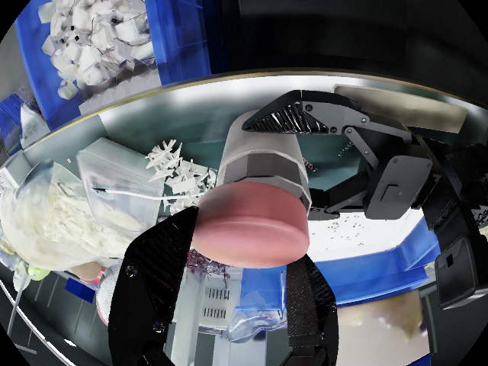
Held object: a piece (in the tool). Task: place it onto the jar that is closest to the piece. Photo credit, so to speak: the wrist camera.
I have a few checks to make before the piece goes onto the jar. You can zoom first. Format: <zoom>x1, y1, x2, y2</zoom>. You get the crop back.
<zoom>100, 100, 340, 340</zoom>
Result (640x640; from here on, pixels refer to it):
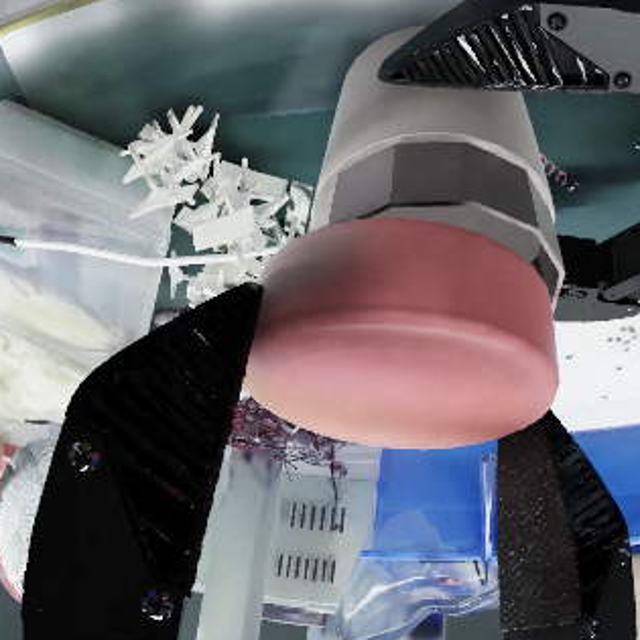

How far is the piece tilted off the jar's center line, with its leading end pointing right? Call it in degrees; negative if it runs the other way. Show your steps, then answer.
Leading end at (402, 314)
20 mm back along its center line: (397, 381)
If it were straight, that would be at (399, 379)
The difference has a component of 2.2 px left
At about 4.03 px/mm, that's 2.2 / 4.03 = 0.5 mm
Its rear end leans asin(0.5 / 20) = 1° that way, so its leading end points right
Answer: 1

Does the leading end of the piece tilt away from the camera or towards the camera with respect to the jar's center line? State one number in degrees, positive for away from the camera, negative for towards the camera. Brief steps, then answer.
Leading end at (402, 314)
20 mm back along its center line: (397, 381)
If it were straight, that would be at (399, 379)
The difference has a component of 2.7 px away from the camera
At about 1.9 px/mm, that's 2.7 / 1.9 = 1.4 mm
Its rear end leans asin(1.4 / 20) = 4° that way, so its leading end points towards the camera
Answer: -4

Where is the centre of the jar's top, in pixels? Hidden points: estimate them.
(433, 298)

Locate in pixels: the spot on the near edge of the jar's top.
(439, 199)

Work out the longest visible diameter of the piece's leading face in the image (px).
292

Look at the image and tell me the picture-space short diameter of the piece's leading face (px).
161

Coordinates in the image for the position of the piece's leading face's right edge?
(547, 319)

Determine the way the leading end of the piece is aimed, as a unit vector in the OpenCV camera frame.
[0.09, -0.74, 0.67]

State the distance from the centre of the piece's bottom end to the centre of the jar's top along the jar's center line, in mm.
5.4

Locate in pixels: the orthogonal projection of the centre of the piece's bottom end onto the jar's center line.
(433, 313)

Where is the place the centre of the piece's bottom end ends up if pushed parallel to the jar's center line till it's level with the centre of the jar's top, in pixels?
(403, 299)
